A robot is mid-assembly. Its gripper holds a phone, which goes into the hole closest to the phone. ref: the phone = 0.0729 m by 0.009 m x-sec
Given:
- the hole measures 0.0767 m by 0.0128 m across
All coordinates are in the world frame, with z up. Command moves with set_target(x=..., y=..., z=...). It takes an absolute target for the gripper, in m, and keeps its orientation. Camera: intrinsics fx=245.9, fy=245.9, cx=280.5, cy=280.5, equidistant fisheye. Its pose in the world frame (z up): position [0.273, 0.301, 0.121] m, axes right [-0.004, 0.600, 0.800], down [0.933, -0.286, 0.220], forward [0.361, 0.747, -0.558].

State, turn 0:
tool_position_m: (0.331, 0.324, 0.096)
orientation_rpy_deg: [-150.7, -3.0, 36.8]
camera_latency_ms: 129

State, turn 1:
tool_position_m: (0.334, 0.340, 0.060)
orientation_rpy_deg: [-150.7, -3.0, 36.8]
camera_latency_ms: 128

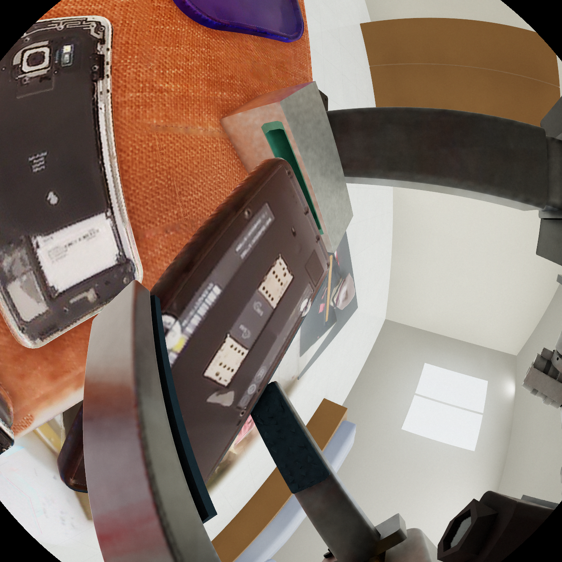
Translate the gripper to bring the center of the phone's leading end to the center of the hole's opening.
set_target(x=0.318, y=0.367, z=0.036)
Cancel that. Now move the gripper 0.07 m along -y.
set_target(x=0.334, y=0.270, z=0.060)
